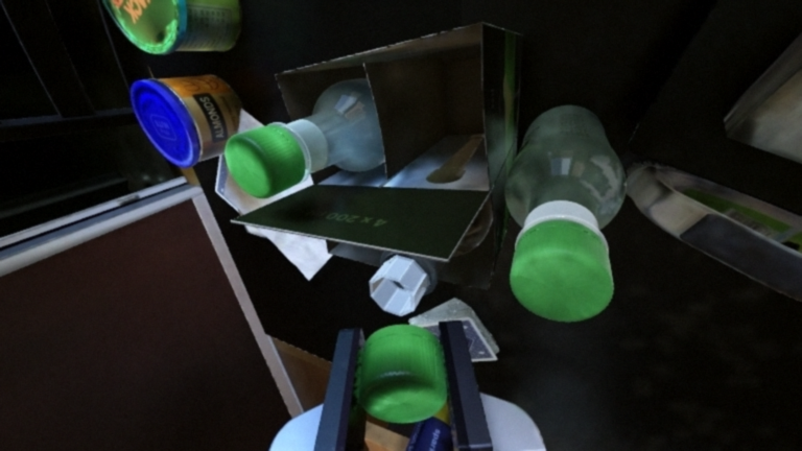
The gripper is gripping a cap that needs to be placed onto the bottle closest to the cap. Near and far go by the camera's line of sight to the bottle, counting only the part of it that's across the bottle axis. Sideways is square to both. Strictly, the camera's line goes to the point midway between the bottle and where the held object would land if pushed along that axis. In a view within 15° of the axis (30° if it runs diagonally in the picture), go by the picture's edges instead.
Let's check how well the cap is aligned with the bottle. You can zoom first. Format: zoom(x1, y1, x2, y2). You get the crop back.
zoom(330, 240, 520, 430)
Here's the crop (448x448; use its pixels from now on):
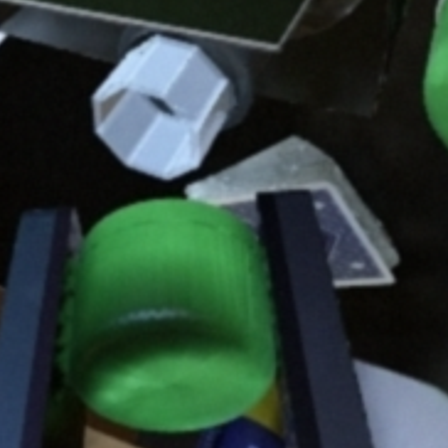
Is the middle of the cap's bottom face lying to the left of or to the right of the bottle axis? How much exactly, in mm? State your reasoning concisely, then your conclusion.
Leading end at [170, 260], bottle at [144, 131]
Gap along the axis ≈ 16.8 mm
Pushed straight on, it lands at [215, 176]
Its miss has a component of 83.9 px right
Scale that way ≈ 6.25 px/mm
Offset = 83.9 / 6.25 = 13.4 mm
Answer: 13.4 mm right
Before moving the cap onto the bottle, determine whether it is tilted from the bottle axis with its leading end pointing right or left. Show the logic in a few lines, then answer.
Leading end at [170, 260]
10 mm back along its center line: [171, 328]
If it were straight, that would be at [137, 321]
The difference has a component of 32.4 px right
At about 7.95 px/mm, that's 32.4 / 7.95 = 4.1 mm
Its tail end leans asin(4.1 / 10) = 24° that way, so its leading end points left
Answer: left
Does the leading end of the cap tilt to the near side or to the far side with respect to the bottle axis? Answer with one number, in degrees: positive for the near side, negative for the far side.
-11
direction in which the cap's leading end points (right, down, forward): [-0.01, -0.51, 0.86]
